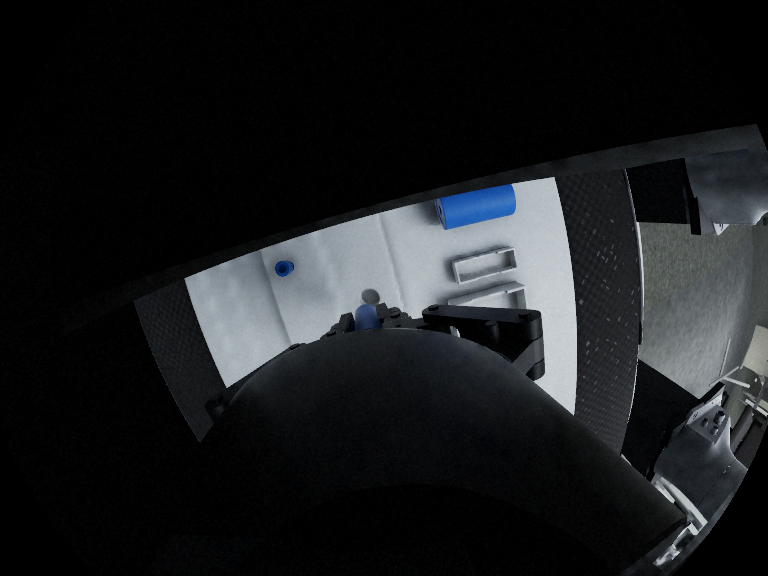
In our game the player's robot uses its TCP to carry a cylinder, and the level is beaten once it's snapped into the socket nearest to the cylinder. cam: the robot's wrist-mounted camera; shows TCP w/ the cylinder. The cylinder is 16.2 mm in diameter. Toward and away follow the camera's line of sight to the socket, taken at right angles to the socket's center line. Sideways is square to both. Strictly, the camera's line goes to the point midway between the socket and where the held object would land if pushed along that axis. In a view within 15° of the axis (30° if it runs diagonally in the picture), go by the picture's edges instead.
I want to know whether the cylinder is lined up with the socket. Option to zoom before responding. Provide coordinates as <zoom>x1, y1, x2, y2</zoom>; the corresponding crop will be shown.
<zoom>310, 250, 410, 350</zoom>
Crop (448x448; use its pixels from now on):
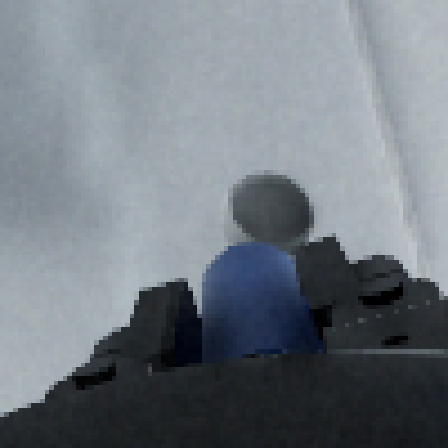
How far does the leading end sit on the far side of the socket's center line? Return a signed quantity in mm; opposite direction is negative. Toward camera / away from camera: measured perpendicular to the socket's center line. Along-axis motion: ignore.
2.9
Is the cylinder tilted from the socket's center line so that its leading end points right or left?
Left
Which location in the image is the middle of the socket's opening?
(265,218)
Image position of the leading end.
(251,291)
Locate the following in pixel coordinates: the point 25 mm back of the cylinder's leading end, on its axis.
(260,346)
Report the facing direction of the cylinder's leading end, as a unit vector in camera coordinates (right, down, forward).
[-0.11, -0.21, 0.97]
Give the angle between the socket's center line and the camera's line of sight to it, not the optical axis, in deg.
14.9°
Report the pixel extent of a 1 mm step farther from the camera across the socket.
5.3
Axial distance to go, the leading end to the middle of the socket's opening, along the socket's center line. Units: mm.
Can't tell exactly when looking along the axis: roughly 18 to 42 mm. A side view would help.
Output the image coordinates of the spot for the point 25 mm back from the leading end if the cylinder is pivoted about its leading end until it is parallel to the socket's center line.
(231,343)
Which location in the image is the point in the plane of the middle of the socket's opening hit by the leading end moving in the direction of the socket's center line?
(273,238)
